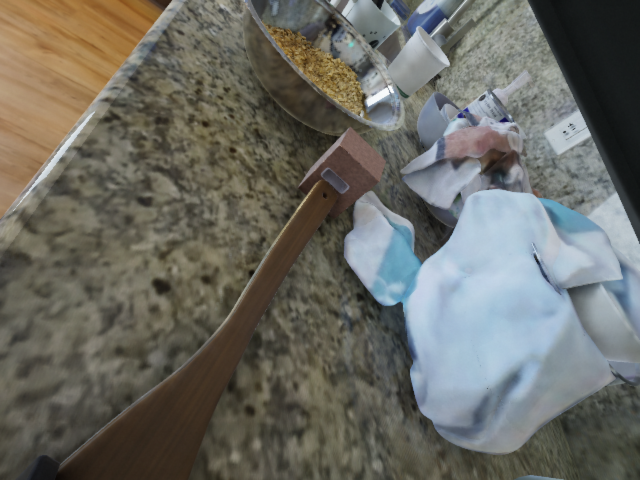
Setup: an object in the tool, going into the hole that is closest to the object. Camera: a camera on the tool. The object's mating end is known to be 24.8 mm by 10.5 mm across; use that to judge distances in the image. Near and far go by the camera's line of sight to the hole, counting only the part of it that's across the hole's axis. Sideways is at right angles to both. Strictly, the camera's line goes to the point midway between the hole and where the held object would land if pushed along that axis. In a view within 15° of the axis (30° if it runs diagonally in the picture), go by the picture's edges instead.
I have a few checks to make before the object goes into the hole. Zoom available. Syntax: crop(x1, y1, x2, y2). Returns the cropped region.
crop(270, 160, 370, 260)
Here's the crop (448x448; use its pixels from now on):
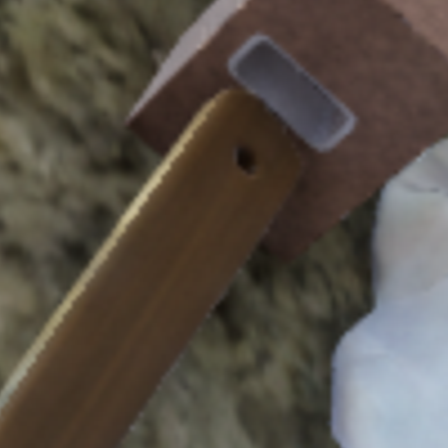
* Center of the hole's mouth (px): [291, 94]
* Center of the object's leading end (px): [261, 125]
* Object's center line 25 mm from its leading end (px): [221, 186]
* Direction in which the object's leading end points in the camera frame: [0.35, -0.60, 0.72]
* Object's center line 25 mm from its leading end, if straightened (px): [229, 188]
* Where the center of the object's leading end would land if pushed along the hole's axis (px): [264, 121]
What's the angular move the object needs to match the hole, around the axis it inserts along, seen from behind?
8 degrees counterclockwise
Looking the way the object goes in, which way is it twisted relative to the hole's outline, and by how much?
Clockwise, 8°
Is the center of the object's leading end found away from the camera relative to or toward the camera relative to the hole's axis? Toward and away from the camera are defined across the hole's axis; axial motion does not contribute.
Away
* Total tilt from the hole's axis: 4 degrees
